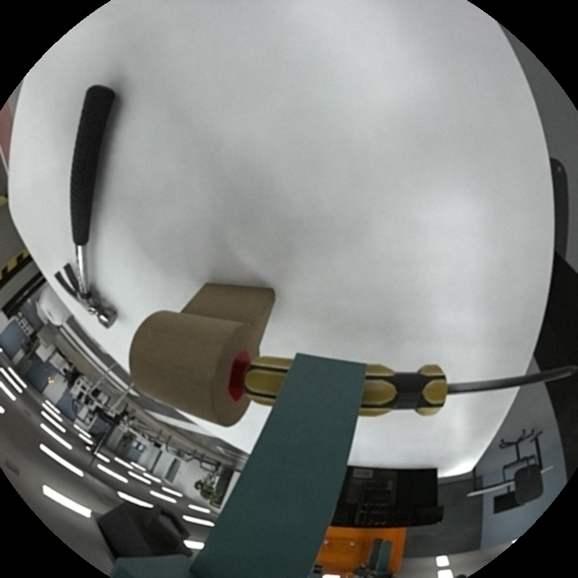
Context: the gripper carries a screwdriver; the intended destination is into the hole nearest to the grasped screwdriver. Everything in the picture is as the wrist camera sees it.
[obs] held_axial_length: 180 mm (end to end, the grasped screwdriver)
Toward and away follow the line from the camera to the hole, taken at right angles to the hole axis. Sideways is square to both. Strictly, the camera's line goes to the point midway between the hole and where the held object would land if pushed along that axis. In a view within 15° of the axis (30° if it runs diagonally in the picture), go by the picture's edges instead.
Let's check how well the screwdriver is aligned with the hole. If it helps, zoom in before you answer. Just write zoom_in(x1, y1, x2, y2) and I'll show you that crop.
zoom_in(150, 210, 470, 530)
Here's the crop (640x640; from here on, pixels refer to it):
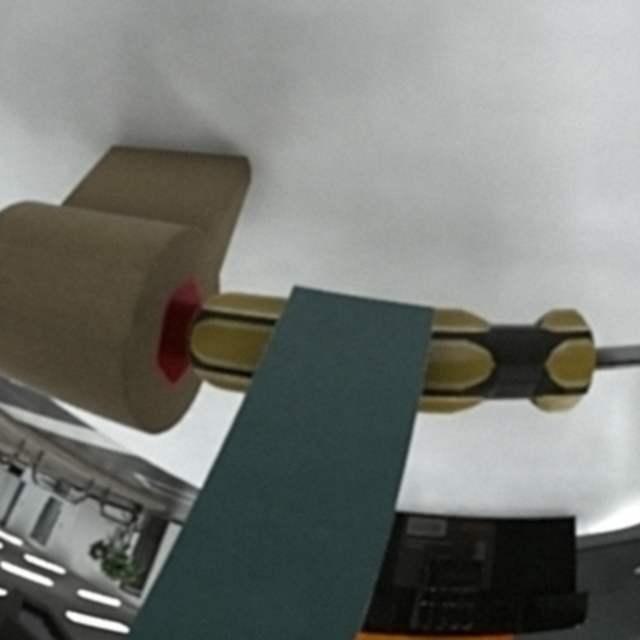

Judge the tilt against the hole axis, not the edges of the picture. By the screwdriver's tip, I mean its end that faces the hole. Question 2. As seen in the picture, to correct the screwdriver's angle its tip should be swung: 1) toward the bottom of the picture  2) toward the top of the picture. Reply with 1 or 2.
2

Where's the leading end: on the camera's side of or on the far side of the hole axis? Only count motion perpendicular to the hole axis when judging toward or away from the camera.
camera's side
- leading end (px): (193, 335)
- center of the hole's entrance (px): (182, 333)
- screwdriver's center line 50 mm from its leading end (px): (439, 361)
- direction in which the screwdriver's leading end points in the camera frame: [-0.97, -0.03, 0.25]
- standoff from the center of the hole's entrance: 5.6 mm
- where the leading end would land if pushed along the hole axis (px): (169, 329)
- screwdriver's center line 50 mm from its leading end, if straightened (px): (437, 371)
